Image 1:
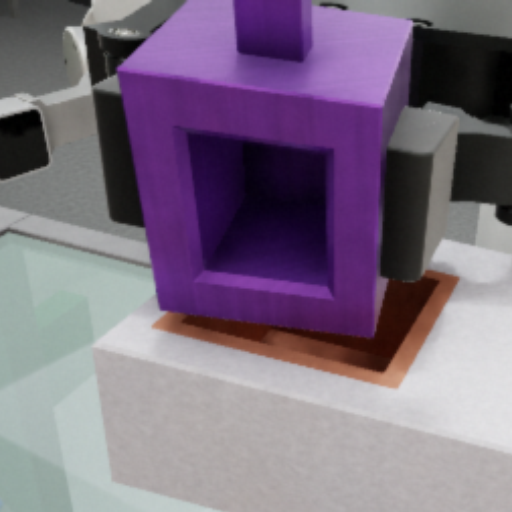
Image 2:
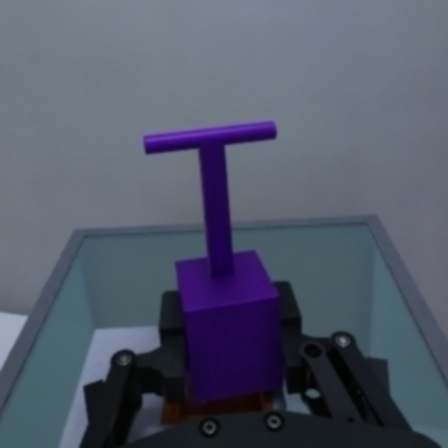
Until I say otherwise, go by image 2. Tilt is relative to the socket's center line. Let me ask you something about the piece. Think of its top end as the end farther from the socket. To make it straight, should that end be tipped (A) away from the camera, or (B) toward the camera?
B

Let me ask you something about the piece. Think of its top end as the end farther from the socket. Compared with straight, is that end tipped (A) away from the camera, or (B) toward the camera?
A

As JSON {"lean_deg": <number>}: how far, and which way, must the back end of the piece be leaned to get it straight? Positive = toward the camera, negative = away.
{"lean_deg": 7}

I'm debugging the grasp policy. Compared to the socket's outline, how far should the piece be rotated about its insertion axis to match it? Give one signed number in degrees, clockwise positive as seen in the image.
10°

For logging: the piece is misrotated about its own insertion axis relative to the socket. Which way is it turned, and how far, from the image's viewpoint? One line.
counterclockwise 10 degrees

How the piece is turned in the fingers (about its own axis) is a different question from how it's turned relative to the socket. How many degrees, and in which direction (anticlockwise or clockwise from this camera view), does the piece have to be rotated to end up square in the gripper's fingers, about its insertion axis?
7°, clockwise

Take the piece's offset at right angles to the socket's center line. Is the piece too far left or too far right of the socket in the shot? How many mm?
Right, 4.9 mm

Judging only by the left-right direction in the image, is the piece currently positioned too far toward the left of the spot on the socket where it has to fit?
No

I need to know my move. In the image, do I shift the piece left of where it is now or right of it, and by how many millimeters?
Left of it, 4.9 mm
